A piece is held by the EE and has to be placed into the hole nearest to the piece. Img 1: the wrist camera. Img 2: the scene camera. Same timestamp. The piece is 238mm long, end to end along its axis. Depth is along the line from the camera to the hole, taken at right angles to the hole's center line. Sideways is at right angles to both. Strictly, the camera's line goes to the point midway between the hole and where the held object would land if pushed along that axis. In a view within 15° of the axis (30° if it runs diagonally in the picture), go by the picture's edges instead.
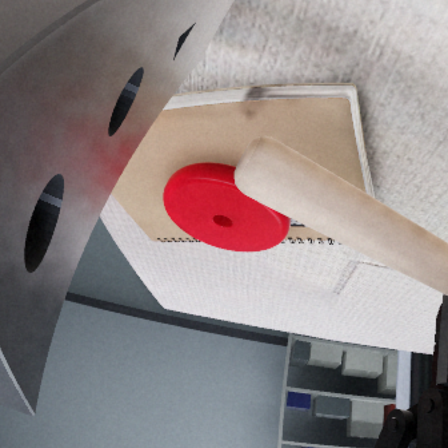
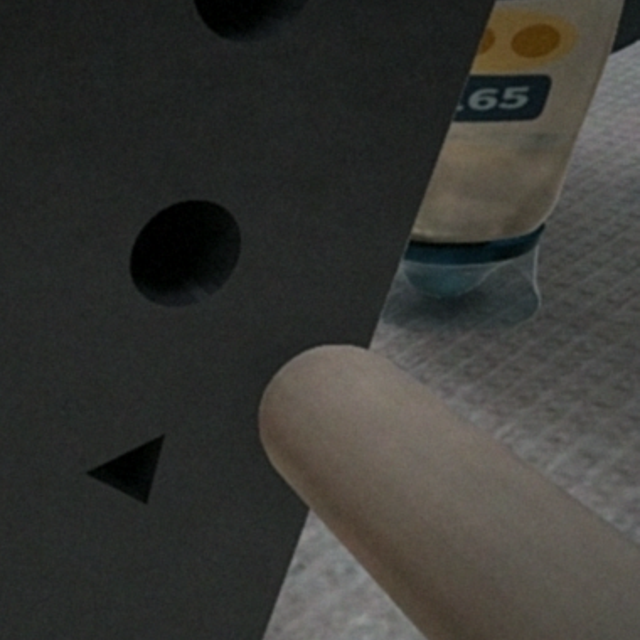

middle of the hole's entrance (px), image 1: (125, 101)
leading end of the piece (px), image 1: (242, 156)
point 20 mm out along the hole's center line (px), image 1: (197, 134)
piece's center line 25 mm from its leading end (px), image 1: (326, 201)
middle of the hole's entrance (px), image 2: (186, 254)
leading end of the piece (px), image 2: (307, 393)
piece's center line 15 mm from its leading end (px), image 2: (406, 480)
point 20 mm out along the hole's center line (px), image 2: (261, 324)
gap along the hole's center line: 32.4 mm
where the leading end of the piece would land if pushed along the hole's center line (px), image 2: (174, 264)
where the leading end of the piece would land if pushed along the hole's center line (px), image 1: (126, 103)

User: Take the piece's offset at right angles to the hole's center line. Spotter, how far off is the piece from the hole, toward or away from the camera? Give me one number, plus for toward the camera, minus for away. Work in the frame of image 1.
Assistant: -2.0 mm

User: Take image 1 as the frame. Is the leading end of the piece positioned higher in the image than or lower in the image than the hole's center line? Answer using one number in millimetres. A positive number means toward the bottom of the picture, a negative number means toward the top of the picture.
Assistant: +0.2

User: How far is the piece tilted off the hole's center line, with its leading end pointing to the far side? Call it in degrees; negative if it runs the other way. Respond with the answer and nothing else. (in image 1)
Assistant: +2

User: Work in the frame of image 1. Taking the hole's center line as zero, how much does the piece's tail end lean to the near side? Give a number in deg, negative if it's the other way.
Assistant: +2

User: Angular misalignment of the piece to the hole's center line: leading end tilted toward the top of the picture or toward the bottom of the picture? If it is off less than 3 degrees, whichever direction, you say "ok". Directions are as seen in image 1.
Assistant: ok

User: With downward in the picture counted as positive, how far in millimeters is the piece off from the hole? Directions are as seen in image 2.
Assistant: +2.0 mm

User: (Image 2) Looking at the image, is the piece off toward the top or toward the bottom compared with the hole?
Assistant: It's off toward the bottom of the image.
